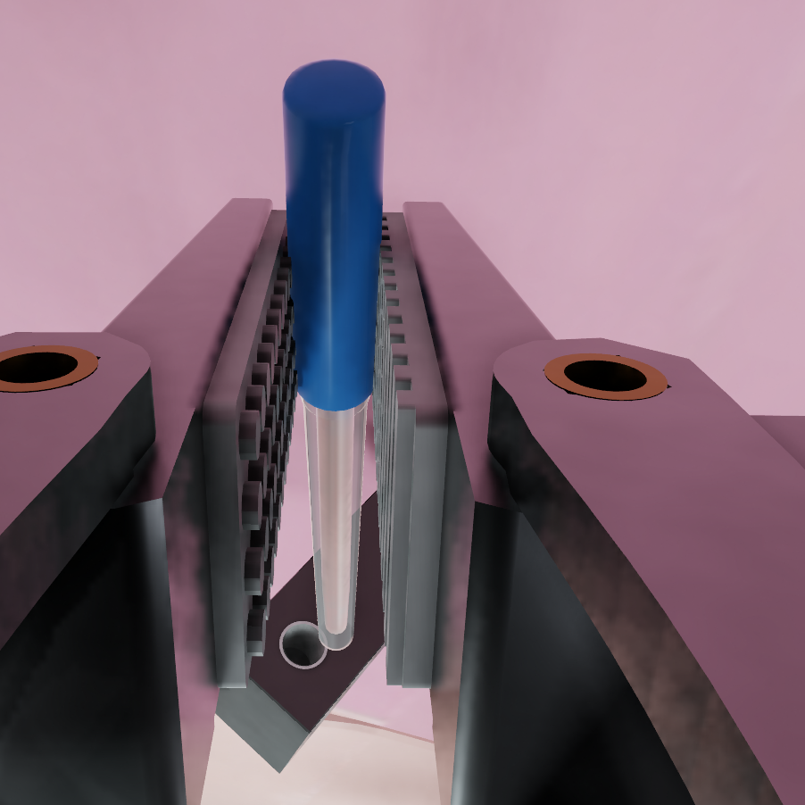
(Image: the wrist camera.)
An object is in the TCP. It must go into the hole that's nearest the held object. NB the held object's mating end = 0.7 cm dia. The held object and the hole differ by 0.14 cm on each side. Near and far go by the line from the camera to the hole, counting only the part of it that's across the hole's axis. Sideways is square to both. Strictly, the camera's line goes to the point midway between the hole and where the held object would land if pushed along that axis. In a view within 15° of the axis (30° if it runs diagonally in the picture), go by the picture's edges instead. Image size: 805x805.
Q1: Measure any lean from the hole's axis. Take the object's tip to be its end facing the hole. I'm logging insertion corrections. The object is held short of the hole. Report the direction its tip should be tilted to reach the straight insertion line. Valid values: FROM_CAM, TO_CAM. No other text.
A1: TO_CAM
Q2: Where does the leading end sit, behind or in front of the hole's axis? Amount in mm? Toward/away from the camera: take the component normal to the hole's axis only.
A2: in front, 8 mm
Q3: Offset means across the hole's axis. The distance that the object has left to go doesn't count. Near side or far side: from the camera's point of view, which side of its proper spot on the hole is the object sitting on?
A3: Near side
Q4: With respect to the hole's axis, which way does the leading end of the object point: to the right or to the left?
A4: right
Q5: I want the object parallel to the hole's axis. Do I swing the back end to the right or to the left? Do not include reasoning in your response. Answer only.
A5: right
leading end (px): (336, 635)
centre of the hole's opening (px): (303, 644)
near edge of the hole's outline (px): (292, 662)
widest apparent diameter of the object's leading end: 35 px
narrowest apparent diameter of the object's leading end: 34 px
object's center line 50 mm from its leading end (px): (335, 512)
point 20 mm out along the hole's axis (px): (322, 611)
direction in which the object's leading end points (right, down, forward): [-0.02, 0.58, 0.81]
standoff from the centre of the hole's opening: 32 mm
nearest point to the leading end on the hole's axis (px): (335, 588)
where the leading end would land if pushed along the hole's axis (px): (303, 687)
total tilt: 13°
